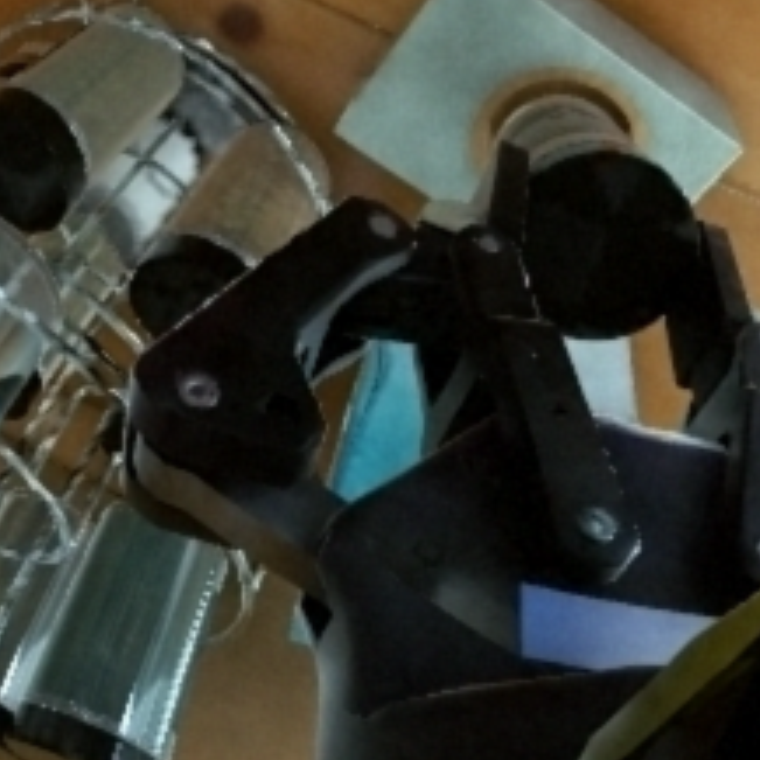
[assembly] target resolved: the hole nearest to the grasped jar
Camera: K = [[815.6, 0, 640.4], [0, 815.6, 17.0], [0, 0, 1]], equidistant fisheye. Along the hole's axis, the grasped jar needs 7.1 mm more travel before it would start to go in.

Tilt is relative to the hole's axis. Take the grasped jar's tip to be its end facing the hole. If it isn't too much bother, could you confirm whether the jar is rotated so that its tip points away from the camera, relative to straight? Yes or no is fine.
Yes
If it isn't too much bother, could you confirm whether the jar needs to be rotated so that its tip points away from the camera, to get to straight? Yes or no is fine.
No
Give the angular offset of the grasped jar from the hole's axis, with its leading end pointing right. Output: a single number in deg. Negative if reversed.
-6
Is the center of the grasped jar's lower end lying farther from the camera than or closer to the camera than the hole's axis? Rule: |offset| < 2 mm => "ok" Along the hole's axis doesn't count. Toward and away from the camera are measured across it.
ok
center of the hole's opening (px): [559, 148]
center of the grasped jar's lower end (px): [558, 160]
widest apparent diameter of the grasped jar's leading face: 131 px
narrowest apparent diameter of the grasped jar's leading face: 127 px
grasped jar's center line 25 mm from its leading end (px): [567, 179]
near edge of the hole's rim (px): [561, 79]
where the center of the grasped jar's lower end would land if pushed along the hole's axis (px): [558, 150]
